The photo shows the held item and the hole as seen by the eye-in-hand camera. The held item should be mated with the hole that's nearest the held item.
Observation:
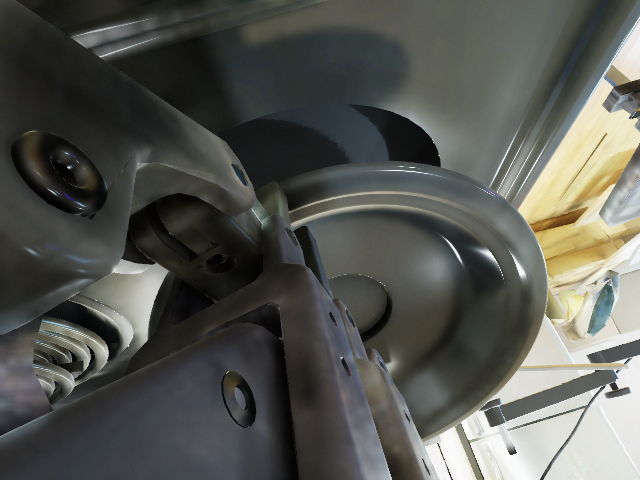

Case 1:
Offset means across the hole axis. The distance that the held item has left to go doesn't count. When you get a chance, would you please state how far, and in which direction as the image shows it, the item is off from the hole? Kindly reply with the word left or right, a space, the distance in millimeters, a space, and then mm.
right 8.5 mm
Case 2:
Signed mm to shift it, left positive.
8.5 mm
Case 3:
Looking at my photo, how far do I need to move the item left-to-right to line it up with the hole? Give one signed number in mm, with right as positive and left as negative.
-8.5 mm
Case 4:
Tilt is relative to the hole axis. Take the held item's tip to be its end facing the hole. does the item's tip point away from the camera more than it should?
yes
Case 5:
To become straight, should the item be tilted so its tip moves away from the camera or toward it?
It should be tilted so its tip moves toward the camera.
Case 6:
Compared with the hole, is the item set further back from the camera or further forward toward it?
Further back
